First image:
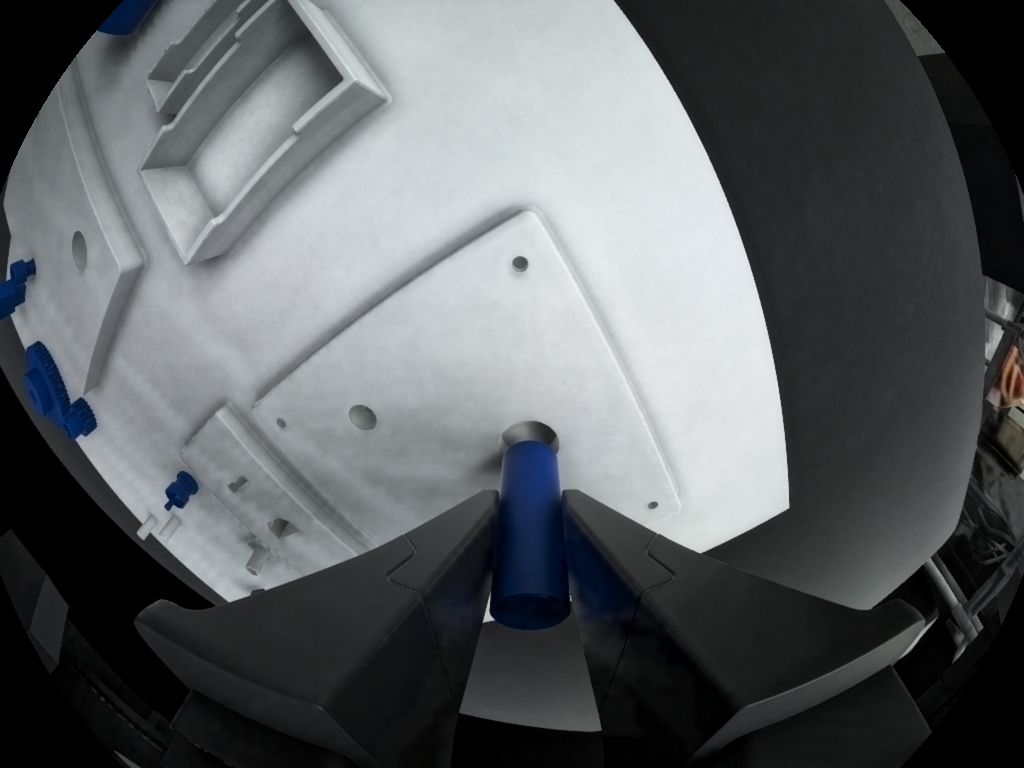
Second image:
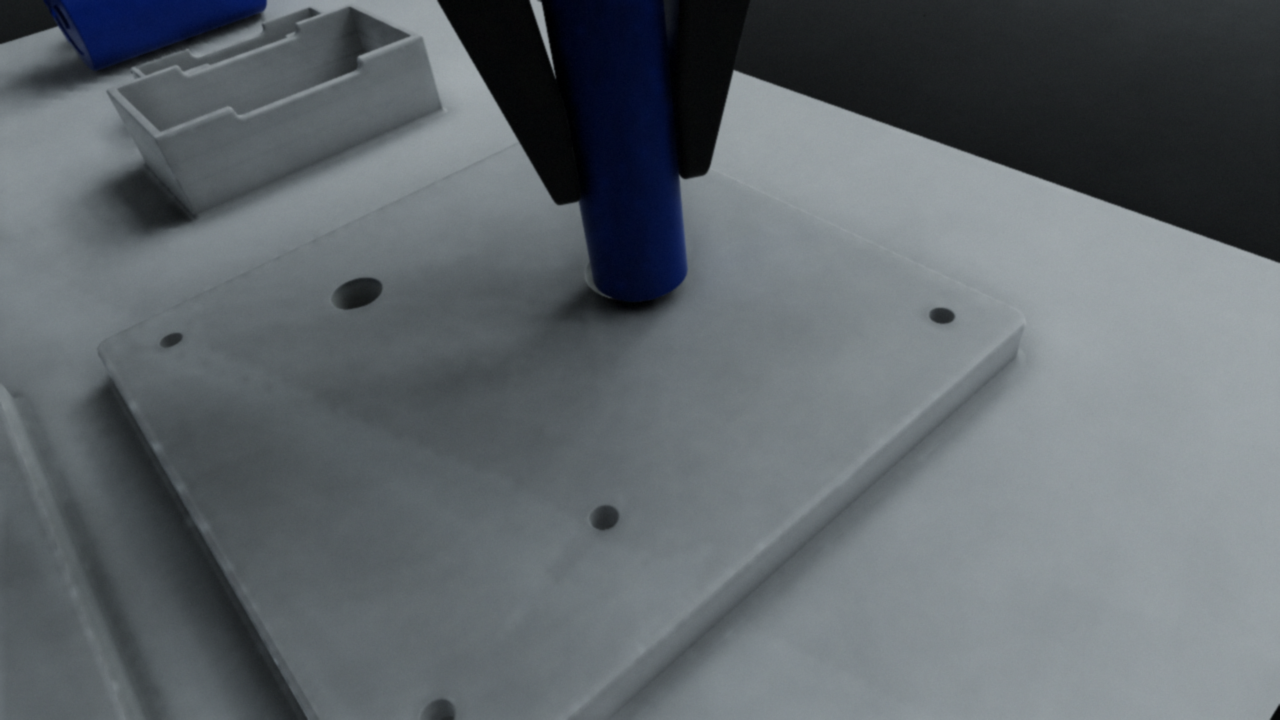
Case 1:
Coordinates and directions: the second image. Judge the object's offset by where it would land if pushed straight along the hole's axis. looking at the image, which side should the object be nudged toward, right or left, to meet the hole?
left
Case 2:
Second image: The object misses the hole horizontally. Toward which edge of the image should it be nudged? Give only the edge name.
left
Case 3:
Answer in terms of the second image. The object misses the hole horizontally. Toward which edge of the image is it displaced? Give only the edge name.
right
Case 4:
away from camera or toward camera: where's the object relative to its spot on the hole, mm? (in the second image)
toward camera, 4.3 mm
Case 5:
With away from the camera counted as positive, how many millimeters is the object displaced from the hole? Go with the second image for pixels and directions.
-4.3 mm
